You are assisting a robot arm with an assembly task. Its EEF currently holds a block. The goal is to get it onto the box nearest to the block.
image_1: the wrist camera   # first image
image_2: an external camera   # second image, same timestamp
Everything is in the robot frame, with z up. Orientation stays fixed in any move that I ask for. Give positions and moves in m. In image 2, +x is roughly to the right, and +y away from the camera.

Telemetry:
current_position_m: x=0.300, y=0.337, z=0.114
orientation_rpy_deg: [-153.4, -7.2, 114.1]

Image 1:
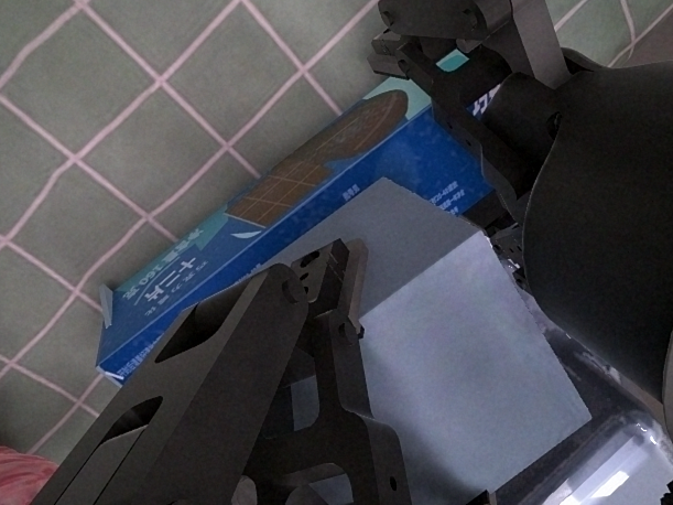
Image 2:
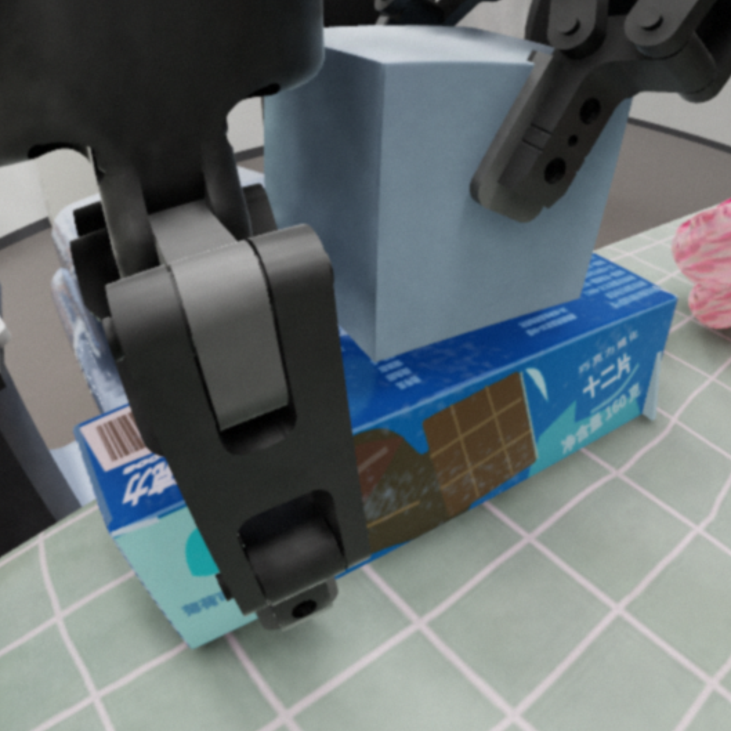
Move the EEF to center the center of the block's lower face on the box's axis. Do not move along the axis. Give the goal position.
x=0.298, y=0.318, z=0.114
